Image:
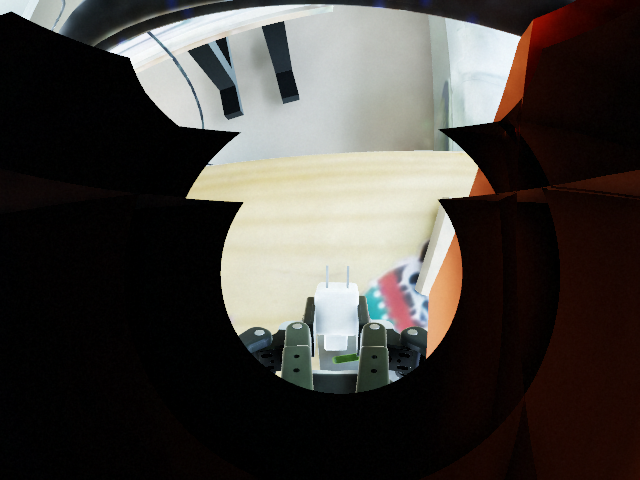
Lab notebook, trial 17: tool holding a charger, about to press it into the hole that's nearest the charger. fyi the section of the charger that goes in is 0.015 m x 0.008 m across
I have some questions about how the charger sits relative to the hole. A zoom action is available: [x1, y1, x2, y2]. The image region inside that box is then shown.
[300, 270, 410, 380]
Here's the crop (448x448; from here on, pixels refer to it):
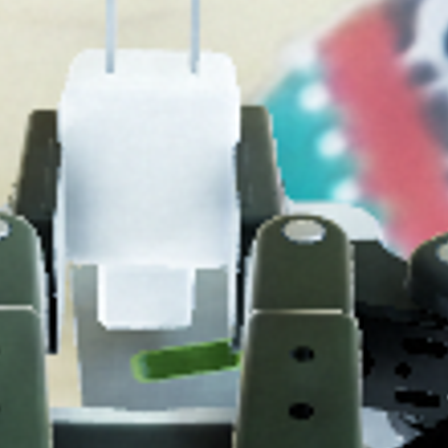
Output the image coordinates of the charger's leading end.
[144, 320]
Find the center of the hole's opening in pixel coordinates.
[189, 360]
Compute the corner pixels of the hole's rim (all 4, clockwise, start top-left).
[137, 354], [234, 339], [244, 365], [142, 381]
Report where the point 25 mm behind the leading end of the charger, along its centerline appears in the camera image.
[149, 179]
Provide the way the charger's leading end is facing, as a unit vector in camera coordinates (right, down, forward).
[-0.01, 0.99, 0.12]
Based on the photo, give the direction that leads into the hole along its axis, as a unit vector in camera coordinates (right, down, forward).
[0.12, 0.99, 0.11]
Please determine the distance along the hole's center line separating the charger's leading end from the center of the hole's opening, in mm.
5
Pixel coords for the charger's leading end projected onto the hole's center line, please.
[186, 334]
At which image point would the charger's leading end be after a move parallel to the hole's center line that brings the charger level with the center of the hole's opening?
[147, 345]
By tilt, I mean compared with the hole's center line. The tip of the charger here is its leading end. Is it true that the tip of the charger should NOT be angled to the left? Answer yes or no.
yes
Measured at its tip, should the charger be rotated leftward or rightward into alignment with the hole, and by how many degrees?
Rightward, 8°
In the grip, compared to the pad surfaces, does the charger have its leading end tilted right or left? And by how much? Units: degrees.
1° left
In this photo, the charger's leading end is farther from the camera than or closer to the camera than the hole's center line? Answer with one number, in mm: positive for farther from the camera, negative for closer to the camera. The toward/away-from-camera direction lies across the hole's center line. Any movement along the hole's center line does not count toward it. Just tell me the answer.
7
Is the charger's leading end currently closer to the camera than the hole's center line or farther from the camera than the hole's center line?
Farther
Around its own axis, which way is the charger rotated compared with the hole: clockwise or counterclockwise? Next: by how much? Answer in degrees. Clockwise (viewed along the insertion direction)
7° clockwise
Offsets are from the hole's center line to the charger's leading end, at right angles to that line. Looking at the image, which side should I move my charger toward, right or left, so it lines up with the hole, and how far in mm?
Right, 6 mm
